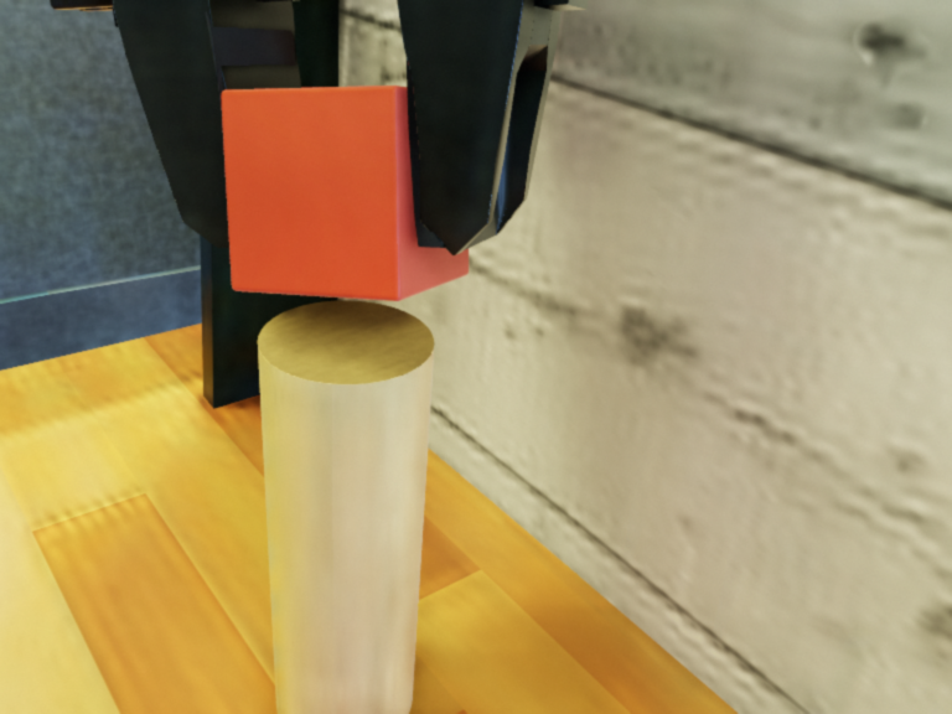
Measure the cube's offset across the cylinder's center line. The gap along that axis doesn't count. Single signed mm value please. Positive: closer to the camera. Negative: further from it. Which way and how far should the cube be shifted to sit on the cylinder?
4.8

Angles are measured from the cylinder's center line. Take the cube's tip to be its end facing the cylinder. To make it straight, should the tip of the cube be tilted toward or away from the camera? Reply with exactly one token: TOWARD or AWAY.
AWAY

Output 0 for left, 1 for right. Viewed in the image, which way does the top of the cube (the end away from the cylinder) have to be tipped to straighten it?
1

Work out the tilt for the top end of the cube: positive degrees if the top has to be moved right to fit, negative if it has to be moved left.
+2.4°

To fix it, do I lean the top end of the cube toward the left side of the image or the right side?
Right side

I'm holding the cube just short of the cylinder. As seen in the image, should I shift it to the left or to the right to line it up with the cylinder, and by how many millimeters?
To the left, 1.5 mm
